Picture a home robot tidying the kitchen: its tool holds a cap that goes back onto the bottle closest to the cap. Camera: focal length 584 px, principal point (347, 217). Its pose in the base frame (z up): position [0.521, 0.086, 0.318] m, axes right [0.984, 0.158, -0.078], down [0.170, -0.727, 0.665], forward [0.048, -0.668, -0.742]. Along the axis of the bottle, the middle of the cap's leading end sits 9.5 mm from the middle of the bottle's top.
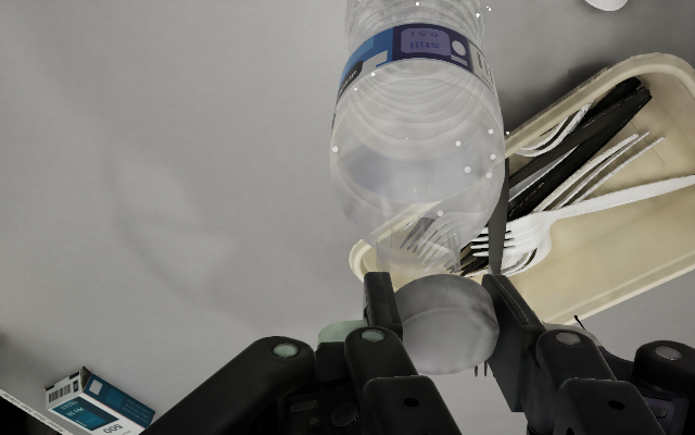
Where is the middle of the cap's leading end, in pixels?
(438, 309)
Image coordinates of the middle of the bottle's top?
(418, 270)
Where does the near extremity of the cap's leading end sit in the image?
(437, 272)
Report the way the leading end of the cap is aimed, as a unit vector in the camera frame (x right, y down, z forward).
[-0.02, -0.66, 0.75]
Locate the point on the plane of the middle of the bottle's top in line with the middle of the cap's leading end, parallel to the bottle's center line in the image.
(436, 283)
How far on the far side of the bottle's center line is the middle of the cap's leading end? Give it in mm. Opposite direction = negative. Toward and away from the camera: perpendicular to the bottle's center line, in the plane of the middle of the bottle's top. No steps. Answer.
5.7
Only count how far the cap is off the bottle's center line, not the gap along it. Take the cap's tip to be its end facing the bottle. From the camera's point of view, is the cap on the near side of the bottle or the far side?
The far side.
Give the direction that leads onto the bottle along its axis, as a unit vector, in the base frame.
[0.00, 0.00, -1.00]
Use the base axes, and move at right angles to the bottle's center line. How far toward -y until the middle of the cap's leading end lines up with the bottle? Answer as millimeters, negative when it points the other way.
-4.1
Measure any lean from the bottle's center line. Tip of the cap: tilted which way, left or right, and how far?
5° to the left
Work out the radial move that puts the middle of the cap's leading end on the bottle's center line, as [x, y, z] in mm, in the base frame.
[-6.5, 4.1, 0.0]
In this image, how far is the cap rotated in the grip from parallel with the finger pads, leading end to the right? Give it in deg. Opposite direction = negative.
0
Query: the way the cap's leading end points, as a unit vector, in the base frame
[-0.09, -0.03, -1.00]
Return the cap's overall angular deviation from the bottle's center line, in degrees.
5 degrees
